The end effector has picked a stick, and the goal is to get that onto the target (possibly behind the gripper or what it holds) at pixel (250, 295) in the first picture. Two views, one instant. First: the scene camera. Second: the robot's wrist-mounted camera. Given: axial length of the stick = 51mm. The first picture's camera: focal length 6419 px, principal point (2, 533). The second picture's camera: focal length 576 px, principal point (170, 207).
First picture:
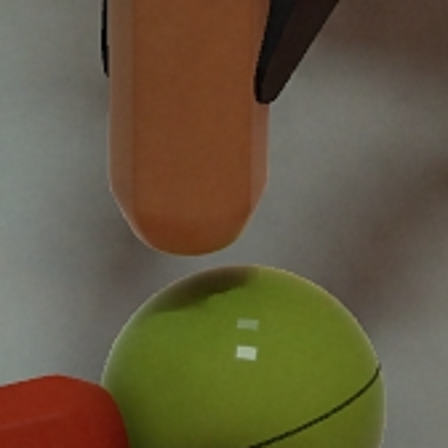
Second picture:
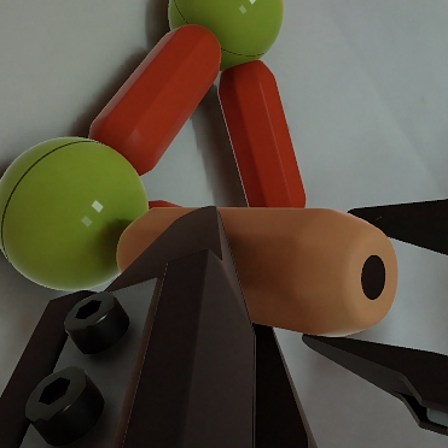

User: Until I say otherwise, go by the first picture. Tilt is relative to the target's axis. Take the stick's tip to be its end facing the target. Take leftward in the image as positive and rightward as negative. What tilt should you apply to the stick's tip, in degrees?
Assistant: 3°
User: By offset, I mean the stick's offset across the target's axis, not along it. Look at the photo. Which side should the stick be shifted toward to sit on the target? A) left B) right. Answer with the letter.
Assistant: B
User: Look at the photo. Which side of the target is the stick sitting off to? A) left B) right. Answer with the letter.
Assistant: A
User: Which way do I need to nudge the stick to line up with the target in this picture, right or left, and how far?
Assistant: Right, 7.8 mm
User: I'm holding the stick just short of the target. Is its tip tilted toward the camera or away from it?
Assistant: Toward the camera.
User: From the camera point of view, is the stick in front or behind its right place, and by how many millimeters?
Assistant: Behind, 6.6 mm
